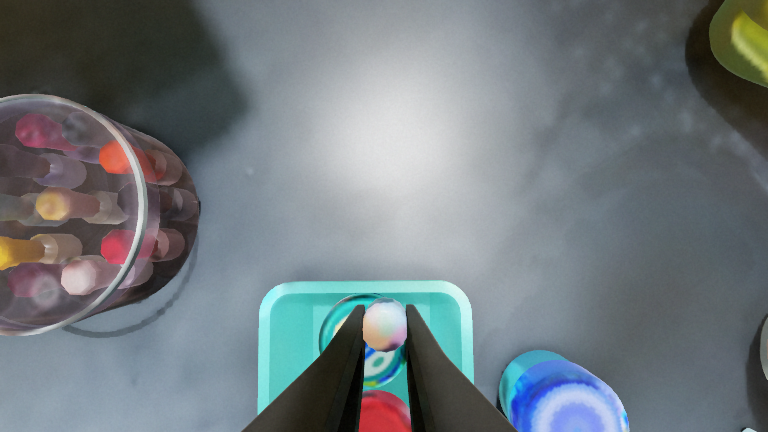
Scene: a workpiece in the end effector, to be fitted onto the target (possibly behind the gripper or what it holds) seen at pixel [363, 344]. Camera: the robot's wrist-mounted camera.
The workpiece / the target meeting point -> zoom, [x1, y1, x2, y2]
[290, 192, 530, 432]
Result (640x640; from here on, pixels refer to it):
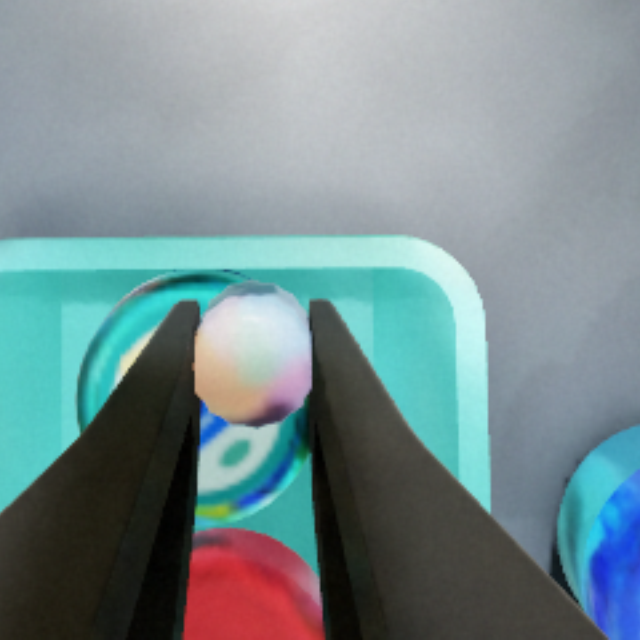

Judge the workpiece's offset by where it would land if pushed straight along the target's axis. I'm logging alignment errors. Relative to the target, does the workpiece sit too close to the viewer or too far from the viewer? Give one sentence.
It sits too close to the viewer.

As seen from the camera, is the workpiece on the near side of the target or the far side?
near

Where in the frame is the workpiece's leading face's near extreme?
[262, 279]

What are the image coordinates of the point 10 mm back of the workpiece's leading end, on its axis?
[252, 362]

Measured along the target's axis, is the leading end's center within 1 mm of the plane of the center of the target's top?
yes

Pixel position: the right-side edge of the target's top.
[317, 423]

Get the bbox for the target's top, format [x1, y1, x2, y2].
[76, 283, 316, 530]

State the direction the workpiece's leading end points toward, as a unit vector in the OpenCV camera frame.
[0.03, 0.04, 1.00]

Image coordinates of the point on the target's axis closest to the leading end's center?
[196, 407]

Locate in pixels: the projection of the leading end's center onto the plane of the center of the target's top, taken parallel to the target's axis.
[254, 337]

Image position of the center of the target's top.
[196, 406]

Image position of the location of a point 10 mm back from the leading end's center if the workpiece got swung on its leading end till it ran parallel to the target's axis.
[253, 361]

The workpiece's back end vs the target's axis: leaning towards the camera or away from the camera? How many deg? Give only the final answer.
away, 1 degree

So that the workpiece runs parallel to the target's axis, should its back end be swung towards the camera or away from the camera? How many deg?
towards, 1 degree

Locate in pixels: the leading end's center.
[254, 338]
